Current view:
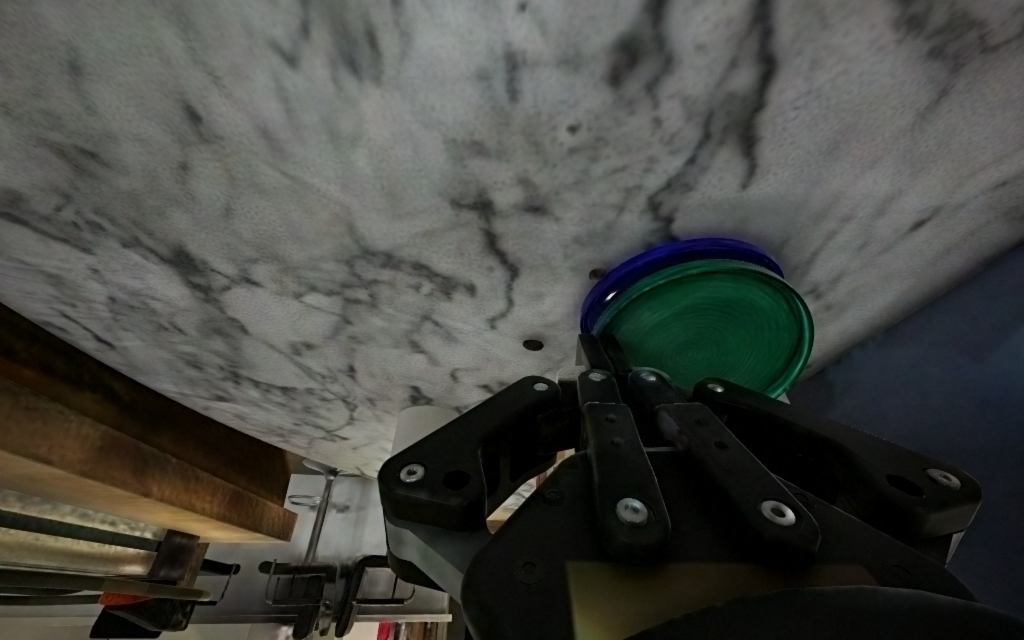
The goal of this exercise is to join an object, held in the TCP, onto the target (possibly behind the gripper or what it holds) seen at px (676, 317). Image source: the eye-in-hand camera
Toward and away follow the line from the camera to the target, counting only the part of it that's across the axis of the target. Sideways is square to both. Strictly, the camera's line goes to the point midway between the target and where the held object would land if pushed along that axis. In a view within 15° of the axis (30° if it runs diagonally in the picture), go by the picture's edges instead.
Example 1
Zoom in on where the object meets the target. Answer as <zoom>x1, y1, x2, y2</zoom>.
<zoom>520, 130, 890, 500</zoom>
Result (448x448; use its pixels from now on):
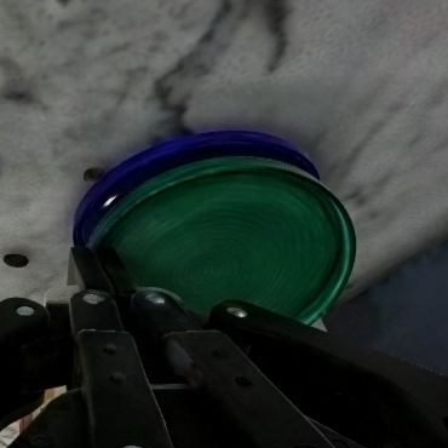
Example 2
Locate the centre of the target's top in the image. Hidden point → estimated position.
[189, 227]
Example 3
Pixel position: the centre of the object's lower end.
[204, 268]
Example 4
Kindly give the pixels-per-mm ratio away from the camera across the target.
1.5
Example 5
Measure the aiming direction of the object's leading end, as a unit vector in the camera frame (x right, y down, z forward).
[0.10, -0.57, 0.82]
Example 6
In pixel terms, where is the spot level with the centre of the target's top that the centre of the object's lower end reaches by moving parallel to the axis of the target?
[190, 225]
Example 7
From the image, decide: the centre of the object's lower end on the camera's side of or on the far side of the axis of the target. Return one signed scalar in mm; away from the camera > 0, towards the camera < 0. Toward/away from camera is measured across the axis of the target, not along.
-1
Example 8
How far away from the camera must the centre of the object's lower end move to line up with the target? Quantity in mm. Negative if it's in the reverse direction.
1
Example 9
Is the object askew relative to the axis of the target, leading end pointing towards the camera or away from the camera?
Away
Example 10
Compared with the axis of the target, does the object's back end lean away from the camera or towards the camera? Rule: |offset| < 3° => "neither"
Towards
